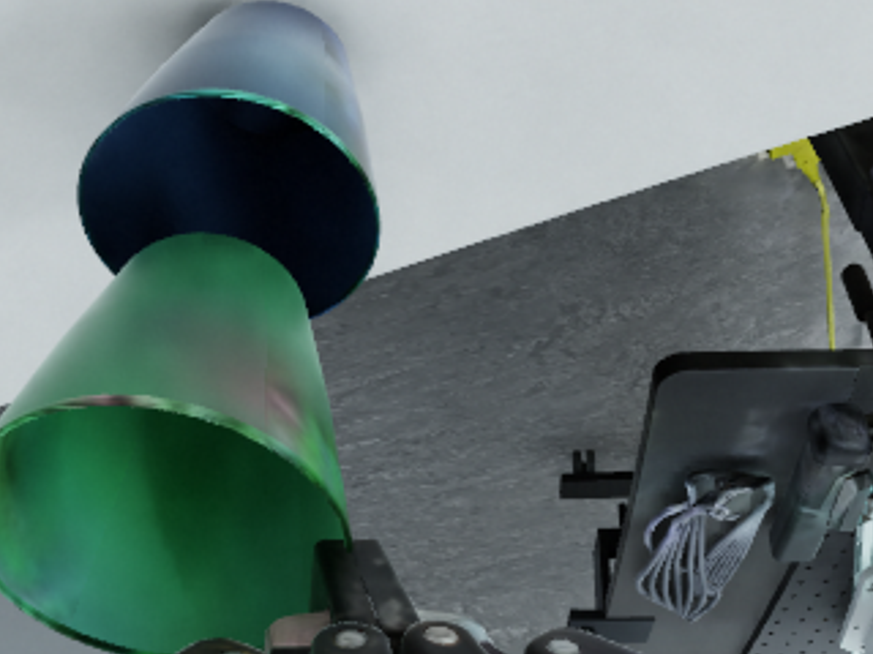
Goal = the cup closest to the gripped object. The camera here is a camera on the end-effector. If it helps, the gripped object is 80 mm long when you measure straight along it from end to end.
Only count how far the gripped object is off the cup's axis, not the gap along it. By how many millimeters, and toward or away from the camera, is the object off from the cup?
20 mm away from the camera.
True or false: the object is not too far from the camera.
False
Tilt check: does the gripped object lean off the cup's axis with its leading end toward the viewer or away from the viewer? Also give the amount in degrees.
11° away
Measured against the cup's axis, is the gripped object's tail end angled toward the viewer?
Yes
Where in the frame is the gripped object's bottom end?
(207, 318)
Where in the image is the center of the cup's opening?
(225, 224)
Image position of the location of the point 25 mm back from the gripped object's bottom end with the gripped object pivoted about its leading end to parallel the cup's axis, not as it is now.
(188, 391)
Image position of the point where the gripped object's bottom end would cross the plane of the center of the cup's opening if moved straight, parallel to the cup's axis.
(218, 279)
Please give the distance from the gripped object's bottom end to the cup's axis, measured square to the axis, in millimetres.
20
